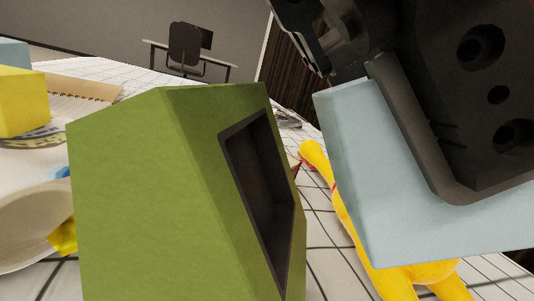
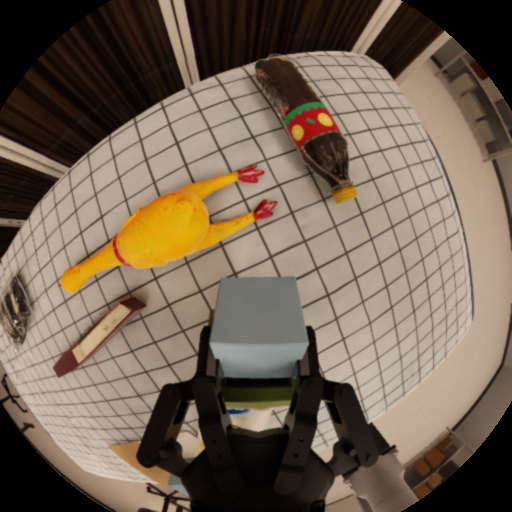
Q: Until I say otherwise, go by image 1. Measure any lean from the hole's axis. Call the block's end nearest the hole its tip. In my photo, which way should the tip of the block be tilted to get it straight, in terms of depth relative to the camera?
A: Away from the camera
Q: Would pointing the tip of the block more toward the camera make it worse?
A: Yes
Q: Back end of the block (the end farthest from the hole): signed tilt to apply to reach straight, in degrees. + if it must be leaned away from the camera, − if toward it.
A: -4°
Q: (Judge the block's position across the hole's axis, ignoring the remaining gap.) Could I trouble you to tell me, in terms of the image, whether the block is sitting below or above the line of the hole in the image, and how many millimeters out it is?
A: Above, 3.4 mm
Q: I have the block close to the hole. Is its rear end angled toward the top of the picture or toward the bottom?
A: Top
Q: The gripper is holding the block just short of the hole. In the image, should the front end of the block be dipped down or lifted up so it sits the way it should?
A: up
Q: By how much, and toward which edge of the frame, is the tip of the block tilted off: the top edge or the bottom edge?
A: 3° toward the bottom edge
